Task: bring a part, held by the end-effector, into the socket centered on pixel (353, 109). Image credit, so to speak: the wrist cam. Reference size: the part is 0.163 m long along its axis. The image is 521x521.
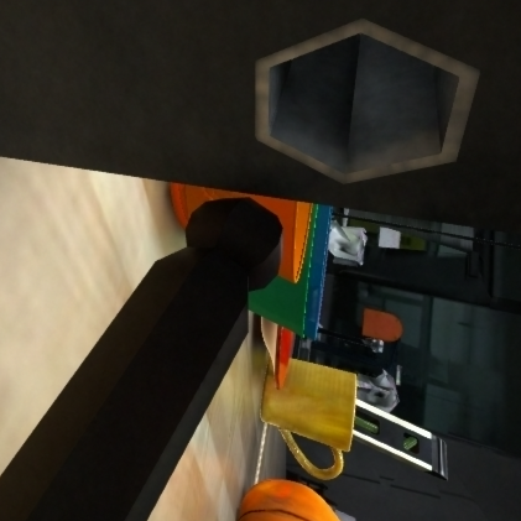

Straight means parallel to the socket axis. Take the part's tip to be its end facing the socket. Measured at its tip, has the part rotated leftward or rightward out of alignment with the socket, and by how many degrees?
Rightward, 12°

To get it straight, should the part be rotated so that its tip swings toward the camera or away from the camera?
Away from the camera

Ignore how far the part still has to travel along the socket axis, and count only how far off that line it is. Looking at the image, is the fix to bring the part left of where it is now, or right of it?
The fix is to bring it right.

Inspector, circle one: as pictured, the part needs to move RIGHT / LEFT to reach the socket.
Right

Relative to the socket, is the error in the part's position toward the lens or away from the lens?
Away from the lens
